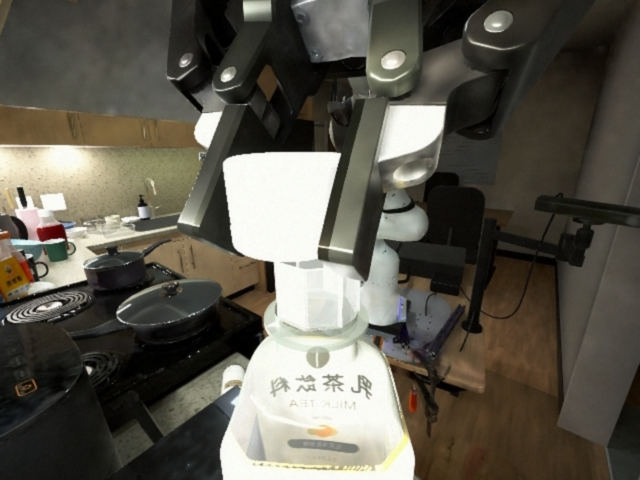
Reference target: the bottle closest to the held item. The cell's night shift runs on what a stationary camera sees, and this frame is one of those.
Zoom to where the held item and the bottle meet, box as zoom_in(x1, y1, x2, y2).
zoom_in(170, 60, 450, 340)
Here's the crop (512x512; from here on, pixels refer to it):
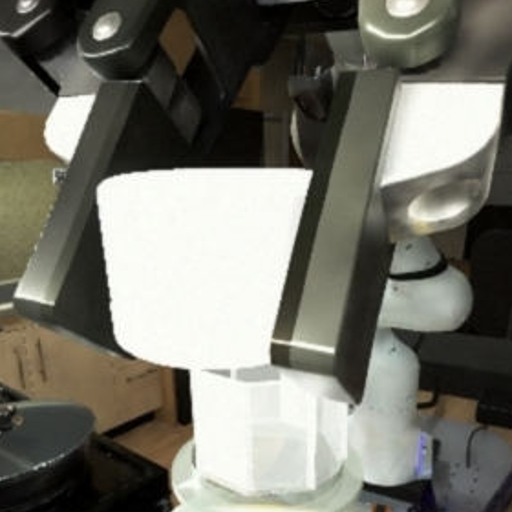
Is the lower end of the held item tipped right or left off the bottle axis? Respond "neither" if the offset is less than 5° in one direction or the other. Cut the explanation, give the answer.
neither
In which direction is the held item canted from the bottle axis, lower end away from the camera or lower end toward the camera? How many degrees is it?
7° away
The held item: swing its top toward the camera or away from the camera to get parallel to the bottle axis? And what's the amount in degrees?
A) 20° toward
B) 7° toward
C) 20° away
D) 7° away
D
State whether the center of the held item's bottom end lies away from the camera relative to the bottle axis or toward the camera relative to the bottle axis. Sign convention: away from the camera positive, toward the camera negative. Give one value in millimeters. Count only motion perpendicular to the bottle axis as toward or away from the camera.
-4
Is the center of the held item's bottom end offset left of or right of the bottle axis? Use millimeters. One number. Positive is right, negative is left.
-6
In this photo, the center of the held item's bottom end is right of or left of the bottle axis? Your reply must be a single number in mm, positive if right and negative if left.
-6
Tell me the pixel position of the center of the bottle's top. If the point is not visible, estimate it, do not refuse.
[266, 353]
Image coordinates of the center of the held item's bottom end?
[224, 326]
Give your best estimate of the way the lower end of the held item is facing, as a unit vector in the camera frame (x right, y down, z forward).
[0.03, 0.91, 0.41]
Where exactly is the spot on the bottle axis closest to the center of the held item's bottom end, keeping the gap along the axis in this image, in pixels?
[265, 317]
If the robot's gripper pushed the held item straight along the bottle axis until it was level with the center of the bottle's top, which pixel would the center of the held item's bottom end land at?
[226, 363]
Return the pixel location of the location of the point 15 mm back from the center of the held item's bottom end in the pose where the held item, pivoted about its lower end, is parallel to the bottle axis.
[220, 224]
